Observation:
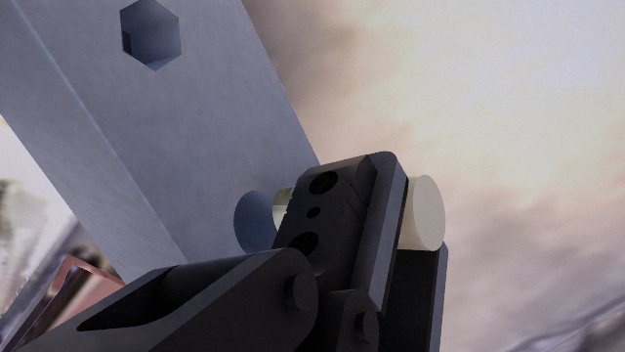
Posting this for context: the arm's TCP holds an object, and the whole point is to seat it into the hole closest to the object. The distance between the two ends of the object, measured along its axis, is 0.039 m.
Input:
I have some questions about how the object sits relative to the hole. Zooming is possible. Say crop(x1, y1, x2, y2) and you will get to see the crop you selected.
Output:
crop(210, 22, 540, 352)
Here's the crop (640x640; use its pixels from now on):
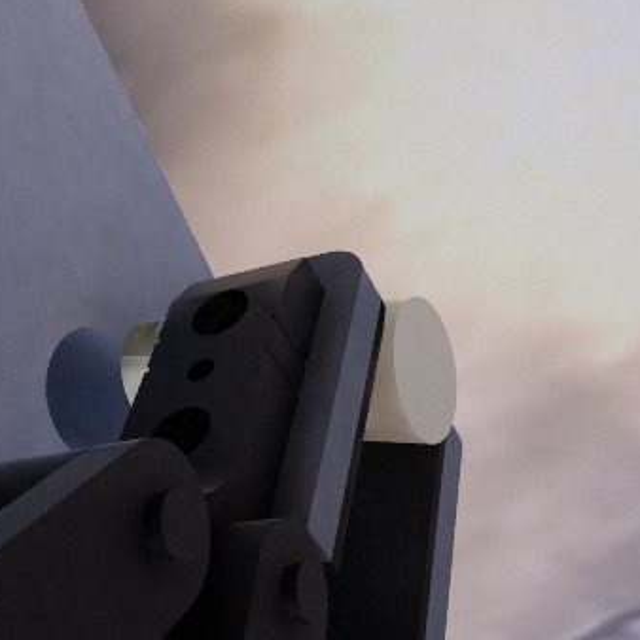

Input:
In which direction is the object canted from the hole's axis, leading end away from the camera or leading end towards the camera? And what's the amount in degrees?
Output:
Towards, 7°

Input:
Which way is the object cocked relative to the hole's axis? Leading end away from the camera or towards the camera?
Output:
Towards

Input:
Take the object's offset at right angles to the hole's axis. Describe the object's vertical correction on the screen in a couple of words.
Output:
Move it down

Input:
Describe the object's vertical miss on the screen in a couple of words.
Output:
Too far up

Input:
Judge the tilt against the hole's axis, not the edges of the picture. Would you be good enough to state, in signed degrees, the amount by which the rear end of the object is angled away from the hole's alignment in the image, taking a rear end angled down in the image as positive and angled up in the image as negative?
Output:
-4°

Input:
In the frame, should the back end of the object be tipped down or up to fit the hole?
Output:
down

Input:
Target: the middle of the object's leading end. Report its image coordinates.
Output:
(156, 375)

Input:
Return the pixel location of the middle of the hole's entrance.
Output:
(99, 395)

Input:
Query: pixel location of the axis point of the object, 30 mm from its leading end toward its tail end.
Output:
(355, 373)

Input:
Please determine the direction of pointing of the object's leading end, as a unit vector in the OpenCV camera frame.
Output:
[-0.80, 0.05, 0.60]

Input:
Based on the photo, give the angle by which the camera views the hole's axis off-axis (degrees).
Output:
41°

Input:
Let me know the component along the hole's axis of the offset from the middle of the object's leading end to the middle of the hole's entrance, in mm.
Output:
11.0 mm

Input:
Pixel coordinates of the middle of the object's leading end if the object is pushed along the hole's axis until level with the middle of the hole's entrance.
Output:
(101, 372)

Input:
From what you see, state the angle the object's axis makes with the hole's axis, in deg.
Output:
8°
